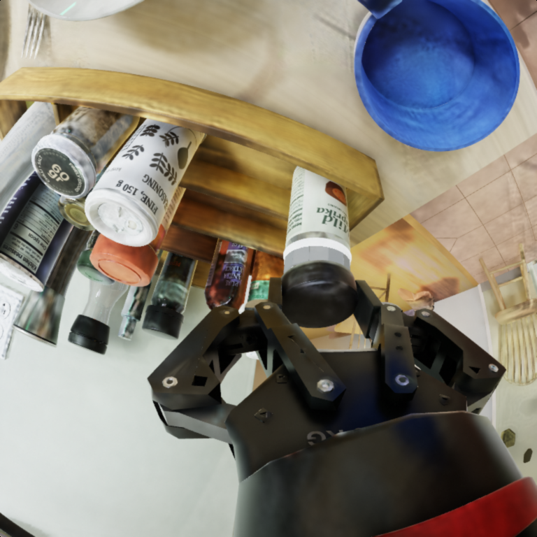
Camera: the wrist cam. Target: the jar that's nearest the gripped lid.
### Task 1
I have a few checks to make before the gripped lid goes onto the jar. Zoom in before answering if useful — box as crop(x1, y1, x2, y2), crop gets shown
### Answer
crop(260, 230, 380, 350)
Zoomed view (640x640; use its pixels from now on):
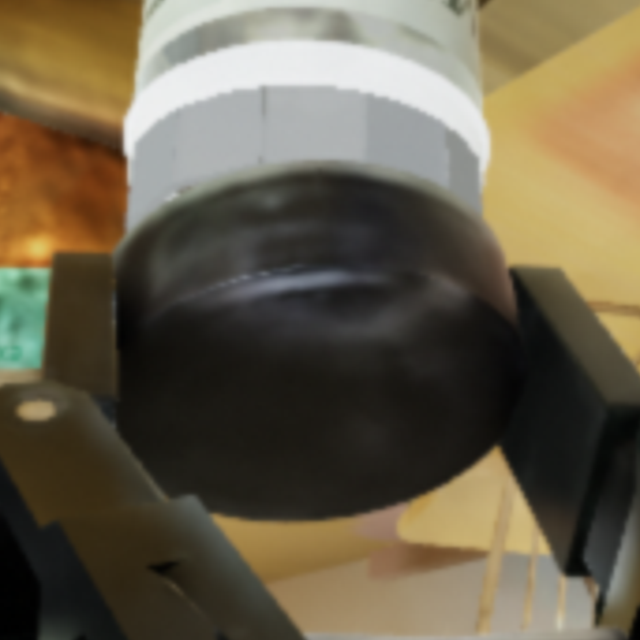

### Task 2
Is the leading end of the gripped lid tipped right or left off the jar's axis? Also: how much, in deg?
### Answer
left, 6.9°

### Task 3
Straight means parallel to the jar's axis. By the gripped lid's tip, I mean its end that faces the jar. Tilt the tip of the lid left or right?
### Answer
Right

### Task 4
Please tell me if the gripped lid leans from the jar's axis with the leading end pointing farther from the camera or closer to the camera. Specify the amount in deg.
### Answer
farther, 14.5°

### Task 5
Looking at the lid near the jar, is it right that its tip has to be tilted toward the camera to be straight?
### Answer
Yes
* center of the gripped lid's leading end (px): (303,308)
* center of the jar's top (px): (302,255)
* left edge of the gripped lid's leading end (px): (94,318)
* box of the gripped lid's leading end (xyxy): [95, 158, 507, 427]
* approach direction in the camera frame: [0.12, -0.87, 0.49]
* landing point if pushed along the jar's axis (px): (305,254)
